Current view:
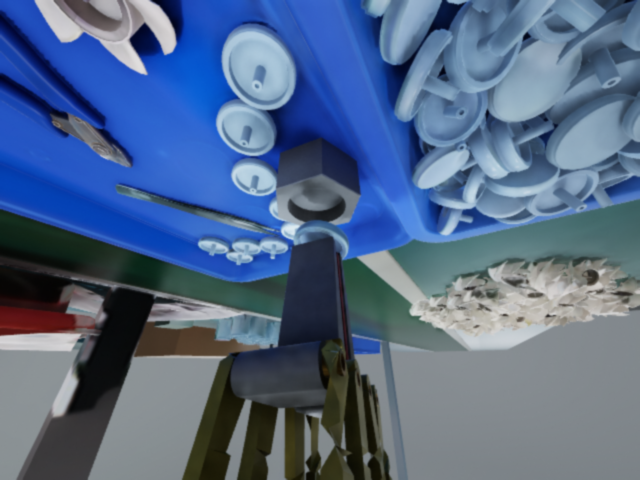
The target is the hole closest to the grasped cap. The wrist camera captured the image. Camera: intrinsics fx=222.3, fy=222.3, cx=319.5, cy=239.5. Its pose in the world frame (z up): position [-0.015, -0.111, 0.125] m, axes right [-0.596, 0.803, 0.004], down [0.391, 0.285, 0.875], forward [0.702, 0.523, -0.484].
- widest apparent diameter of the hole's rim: 58 px
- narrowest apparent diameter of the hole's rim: 36 px
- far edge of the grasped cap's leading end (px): [321, 254]
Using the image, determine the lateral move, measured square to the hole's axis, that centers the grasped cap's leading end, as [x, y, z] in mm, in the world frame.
[3.3, -1.8, 0.0]
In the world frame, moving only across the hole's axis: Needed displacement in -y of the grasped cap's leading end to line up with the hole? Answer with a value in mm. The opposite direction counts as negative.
1.8
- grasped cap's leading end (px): [322, 239]
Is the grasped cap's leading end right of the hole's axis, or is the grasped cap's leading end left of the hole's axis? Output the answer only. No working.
right
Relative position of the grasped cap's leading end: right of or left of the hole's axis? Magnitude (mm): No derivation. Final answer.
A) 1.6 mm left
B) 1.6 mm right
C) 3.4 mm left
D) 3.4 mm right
D
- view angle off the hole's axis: 53 degrees
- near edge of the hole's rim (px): [316, 187]
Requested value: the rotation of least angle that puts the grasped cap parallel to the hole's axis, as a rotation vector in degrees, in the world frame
[-18, 2, 0]
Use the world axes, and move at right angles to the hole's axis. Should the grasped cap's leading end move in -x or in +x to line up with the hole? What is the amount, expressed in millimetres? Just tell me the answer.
+x, 3.3 mm
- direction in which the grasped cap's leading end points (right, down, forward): [0.22, -0.74, 0.64]
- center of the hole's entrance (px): [316, 207]
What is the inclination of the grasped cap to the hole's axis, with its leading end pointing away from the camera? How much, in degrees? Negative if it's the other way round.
12
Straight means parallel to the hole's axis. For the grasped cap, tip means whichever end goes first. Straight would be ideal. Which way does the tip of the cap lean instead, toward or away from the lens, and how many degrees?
Away from the lens, 12°
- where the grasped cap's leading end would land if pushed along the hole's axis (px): [322, 206]
